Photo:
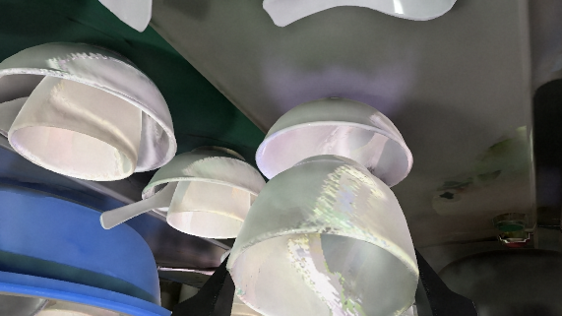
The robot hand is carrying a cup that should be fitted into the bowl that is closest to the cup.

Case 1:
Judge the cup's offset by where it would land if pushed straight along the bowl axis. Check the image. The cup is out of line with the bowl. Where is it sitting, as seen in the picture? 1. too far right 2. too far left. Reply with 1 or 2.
2
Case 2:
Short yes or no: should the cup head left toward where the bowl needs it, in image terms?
No
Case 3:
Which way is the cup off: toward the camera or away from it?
Toward the camera, 41 mm.
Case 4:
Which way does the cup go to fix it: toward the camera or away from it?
Away from the camera, 41 mm.
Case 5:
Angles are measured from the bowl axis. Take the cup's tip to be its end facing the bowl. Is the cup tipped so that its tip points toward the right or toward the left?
Its tip points toward the right.
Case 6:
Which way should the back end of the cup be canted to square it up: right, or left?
It should be canted right.
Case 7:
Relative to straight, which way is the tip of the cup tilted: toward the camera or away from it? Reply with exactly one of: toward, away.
away
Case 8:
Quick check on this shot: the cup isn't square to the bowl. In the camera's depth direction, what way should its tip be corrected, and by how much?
Toward the camera, 18°
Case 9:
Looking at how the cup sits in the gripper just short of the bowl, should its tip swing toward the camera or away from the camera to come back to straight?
Its tip should swing 18° toward the camera.
